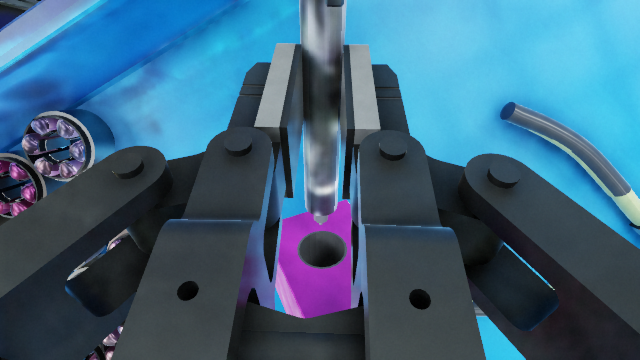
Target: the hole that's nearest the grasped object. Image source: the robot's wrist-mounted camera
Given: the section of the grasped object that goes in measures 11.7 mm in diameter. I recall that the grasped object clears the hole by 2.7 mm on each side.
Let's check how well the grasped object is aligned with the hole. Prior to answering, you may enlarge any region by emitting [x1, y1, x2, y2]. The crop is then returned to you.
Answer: [210, 110, 410, 310]
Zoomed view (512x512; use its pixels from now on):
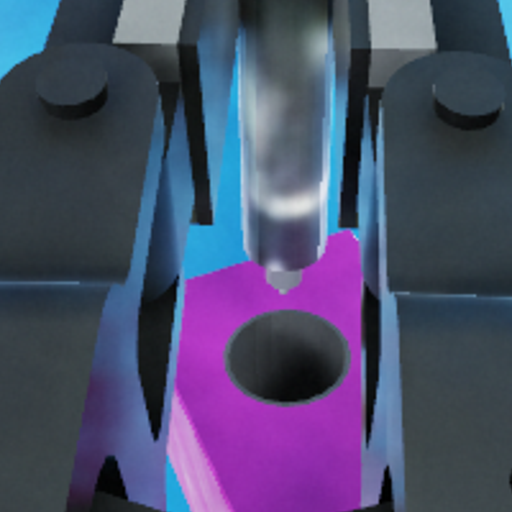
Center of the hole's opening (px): (287, 355)
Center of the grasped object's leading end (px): (283, 292)
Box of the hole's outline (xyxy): [228, 312, 345, 402]
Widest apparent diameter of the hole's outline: 117 px
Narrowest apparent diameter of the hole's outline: 89 px
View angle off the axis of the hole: 42°
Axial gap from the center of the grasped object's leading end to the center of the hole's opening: 5 mm
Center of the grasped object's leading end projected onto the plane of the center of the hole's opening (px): (284, 316)

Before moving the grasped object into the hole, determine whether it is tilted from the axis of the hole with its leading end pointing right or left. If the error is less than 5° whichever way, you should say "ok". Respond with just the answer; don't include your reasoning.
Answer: ok

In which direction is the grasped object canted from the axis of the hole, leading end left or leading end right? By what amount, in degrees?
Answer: 1° left

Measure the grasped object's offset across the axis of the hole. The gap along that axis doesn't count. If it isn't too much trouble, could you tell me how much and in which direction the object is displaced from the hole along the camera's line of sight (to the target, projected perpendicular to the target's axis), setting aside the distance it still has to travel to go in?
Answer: 8 mm away from the camera

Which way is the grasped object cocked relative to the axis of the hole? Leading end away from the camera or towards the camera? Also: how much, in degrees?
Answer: 1° away
